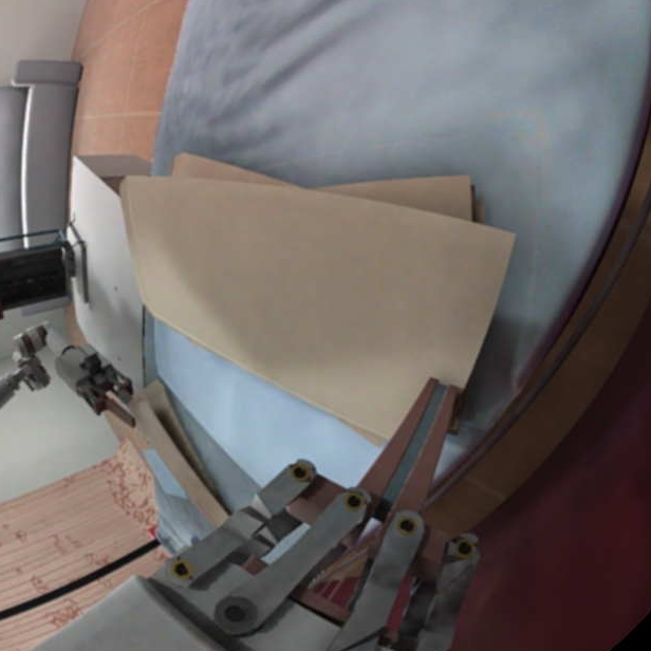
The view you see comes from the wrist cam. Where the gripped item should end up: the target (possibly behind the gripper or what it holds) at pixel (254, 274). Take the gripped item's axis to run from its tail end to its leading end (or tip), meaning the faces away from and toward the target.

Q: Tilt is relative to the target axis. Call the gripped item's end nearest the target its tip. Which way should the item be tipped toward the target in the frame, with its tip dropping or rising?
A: dropping
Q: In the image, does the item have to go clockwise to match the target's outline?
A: Yes.
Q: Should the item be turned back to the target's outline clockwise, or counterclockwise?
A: clockwise
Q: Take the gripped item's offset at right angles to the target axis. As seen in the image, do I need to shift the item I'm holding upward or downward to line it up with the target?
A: upward
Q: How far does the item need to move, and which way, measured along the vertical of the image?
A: 7.2 mm toward the top
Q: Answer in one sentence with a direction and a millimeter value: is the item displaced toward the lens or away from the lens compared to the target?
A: It is displaced 16.4 mm toward the lens.
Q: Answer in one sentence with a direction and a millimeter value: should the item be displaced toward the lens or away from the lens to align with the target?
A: It should be displaced 16.4 mm away from the lens.
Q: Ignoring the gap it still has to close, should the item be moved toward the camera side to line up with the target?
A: No
